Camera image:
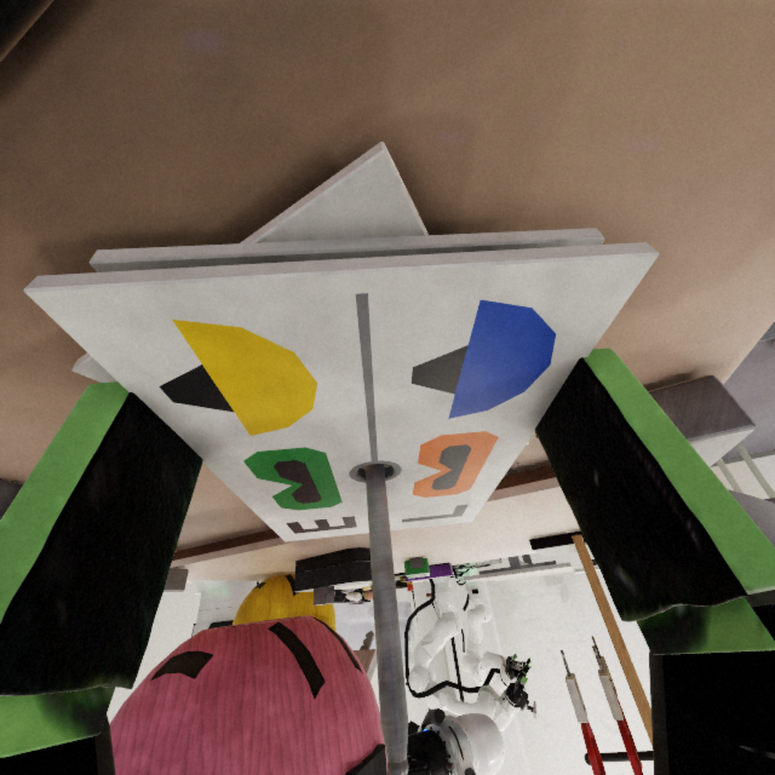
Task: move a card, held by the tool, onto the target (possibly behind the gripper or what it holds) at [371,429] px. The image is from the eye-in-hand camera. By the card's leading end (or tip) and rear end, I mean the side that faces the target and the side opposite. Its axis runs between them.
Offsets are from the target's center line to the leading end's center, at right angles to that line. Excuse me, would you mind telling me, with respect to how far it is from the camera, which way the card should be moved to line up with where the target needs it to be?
Farther from the camera
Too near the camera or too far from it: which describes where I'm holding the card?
Too near the camera.
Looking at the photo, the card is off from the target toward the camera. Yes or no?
Yes
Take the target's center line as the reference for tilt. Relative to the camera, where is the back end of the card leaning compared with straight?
Toward the camera
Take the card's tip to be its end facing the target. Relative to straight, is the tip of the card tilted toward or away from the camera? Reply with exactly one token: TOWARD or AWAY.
AWAY
